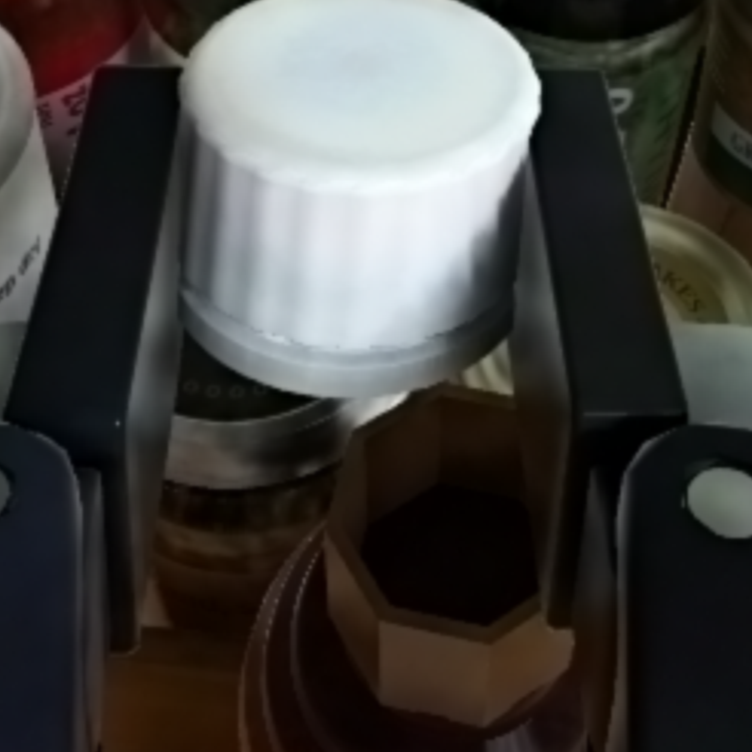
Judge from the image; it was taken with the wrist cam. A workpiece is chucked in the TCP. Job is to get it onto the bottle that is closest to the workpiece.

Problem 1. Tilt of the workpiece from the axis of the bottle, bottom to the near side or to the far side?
near side
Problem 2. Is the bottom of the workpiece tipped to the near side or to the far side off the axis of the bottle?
near side
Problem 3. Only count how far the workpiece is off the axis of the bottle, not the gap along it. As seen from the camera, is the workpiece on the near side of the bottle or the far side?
far
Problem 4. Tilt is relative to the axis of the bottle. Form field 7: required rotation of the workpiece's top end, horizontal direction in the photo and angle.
Left, 3°
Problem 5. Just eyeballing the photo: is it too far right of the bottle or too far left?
It's too far left.
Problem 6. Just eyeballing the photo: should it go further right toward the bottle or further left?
It should go further right.
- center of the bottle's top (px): [462, 501]
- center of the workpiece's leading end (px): [351, 262]
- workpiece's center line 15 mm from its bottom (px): [359, 113]
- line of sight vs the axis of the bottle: 28°
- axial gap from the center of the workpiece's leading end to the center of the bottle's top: 25.1 mm
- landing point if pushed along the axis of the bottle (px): [356, 427]
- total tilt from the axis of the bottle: 13°
